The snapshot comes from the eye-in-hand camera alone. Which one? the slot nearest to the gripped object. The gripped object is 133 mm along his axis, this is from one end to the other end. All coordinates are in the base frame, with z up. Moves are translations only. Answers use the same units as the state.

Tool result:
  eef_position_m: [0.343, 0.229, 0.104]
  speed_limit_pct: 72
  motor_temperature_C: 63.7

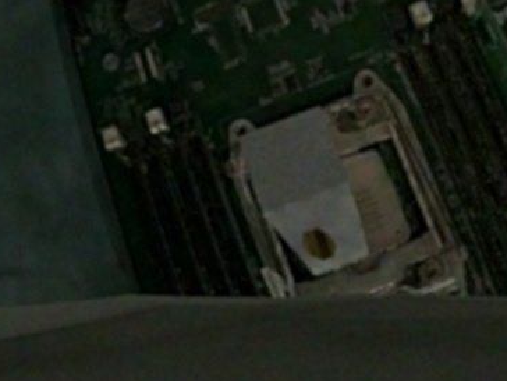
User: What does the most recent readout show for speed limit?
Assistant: 72%
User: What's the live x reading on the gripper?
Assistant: 0.343 m
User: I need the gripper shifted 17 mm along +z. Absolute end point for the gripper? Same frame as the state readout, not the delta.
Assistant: [0.343, 0.229, 0.121]
